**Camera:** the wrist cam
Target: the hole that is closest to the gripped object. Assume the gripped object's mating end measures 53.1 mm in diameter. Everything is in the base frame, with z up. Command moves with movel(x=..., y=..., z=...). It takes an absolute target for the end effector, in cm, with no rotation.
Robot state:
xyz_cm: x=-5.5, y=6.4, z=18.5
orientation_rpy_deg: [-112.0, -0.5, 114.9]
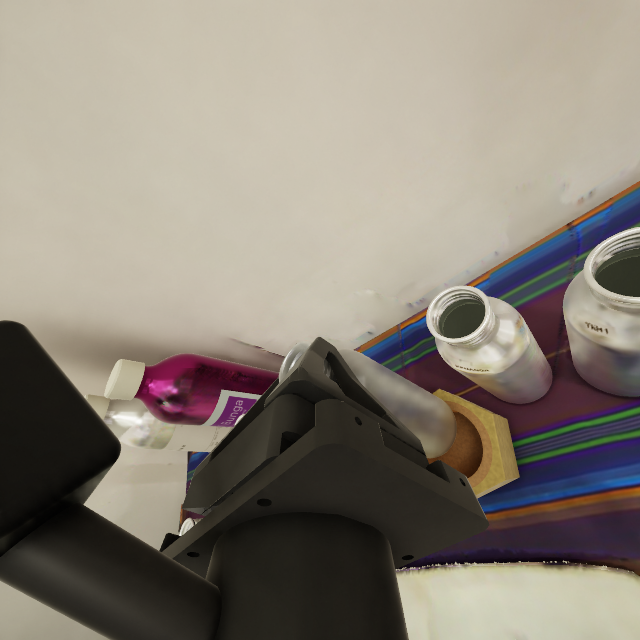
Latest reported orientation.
[-112.0, -0.5, 114.9]
